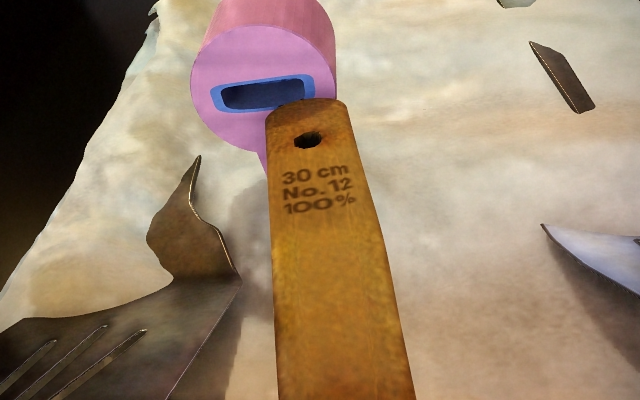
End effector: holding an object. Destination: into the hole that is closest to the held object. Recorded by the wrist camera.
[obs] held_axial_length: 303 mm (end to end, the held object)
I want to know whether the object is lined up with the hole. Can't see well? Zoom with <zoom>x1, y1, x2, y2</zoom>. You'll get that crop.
<zoom>140, 0, 470, 330</zoom>
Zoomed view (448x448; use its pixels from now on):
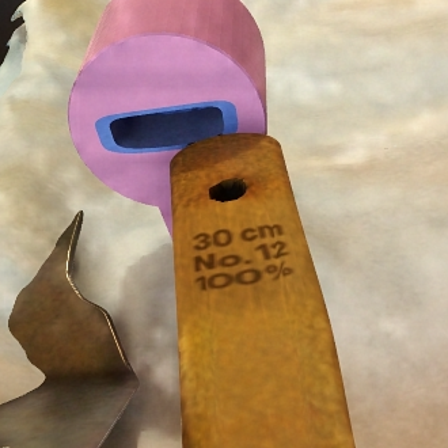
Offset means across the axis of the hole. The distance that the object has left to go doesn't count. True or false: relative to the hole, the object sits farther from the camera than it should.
True
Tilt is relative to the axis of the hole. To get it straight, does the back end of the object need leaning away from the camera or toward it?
Away from the camera
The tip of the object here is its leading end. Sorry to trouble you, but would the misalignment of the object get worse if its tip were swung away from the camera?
Yes
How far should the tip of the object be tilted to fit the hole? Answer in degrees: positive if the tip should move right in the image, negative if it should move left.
+6°
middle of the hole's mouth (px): (167, 129)
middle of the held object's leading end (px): (224, 148)
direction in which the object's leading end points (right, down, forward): [-0.10, -0.63, 0.77]
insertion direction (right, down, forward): [0.01, -0.66, 0.75]
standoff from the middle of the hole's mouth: 0.7 mm
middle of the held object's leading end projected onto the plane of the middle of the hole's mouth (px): (224, 147)
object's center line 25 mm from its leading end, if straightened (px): (219, 224)
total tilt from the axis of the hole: 7°
